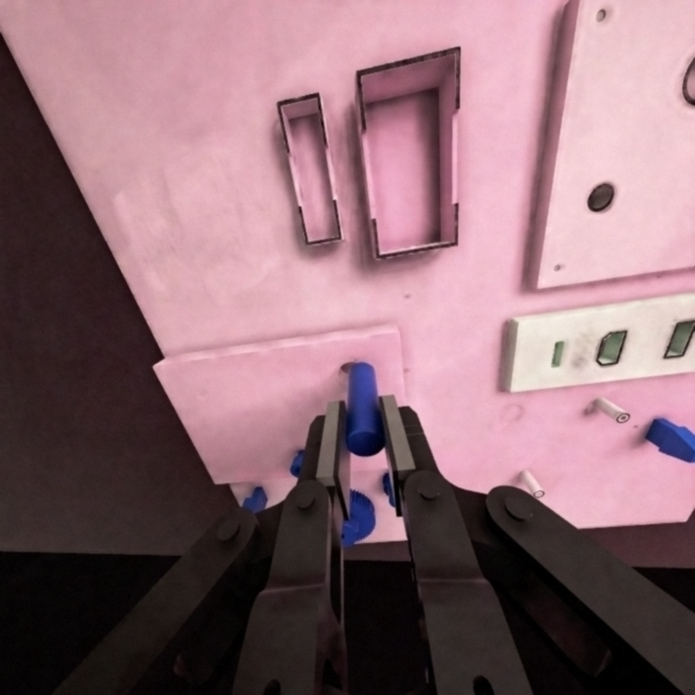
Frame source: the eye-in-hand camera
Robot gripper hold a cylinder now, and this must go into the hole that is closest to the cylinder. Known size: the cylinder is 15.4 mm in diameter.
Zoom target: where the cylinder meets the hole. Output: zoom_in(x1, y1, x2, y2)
zoom_in(320, 330, 450, 460)
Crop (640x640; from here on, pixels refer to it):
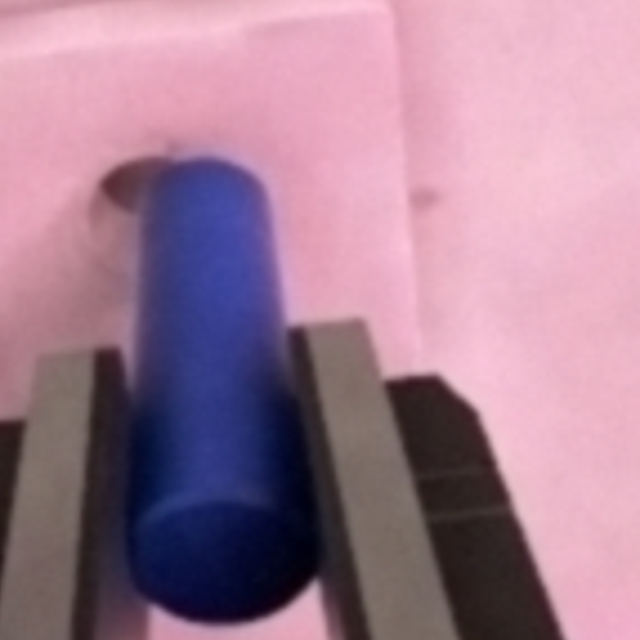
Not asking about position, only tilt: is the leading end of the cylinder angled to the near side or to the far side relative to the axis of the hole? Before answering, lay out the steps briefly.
If it were straight, the cylinder would be seen about 29° from end-on
It's seen about 34° from end-on
Its tail end leans 34 - 29 = 5° to the far side, so its leading end points to the near side
=> Near side
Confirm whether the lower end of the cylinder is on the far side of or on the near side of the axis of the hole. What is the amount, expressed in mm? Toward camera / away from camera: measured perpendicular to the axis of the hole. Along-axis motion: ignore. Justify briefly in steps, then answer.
Leading end at (204, 212), hole at (154, 218)
Gap along the axis ≈ 7.4 mm
Pushed straight in, it lands at (202, 181)
Its miss has a component of 36.3 px to the near side
Scale that way ≈ 7.35 px/mm
Offset = 36.3 / 7.35 = 4.9 mm
=> 4.9 mm to the near side
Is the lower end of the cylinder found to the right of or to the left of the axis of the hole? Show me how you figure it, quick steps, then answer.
Leading end at (204, 212), hole at (154, 218)
Gap along the axis ≈ 7.4 mm
Pushed straight in, it lands at (202, 181)
Its miss has a component of 48.2 px right
Scale that way ≈ 8.35 px/mm
Offset = 48.2 / 8.35 = 5.8 mm
=> Right
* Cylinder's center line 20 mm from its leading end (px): (209, 325)
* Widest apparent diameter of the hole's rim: 133 px
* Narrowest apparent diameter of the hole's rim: 116 px
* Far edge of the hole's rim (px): (156, 275)
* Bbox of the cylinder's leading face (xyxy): [136, 154, 272, 267]
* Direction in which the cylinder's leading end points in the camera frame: [0.02, -0.47, 0.88]
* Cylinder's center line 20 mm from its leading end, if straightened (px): (209, 312)
